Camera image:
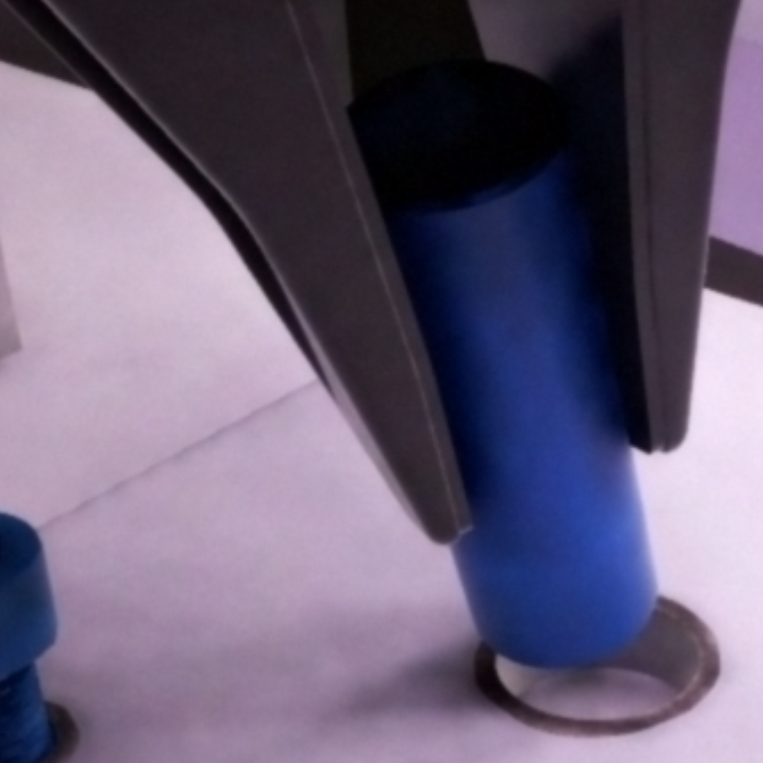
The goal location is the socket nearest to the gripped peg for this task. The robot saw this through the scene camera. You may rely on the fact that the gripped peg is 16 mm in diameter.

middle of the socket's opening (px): (598, 657)
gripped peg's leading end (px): (565, 597)
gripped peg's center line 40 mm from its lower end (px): (472, 231)
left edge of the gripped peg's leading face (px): (471, 607)
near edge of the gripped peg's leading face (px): (570, 671)
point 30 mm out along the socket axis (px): (593, 348)
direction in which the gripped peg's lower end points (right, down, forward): [0.07, 0.63, 0.78]
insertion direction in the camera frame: [-0.04, 0.82, 0.57]
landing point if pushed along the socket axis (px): (567, 657)
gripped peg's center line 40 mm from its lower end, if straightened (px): (552, 148)
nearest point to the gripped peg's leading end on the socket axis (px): (597, 596)

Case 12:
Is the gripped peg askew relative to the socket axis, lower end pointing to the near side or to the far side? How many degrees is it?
far side, 16°

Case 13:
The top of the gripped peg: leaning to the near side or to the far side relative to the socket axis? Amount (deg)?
near side, 16°

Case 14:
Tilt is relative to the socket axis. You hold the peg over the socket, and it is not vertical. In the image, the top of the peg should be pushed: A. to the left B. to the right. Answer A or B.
B

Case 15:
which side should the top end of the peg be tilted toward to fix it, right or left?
right
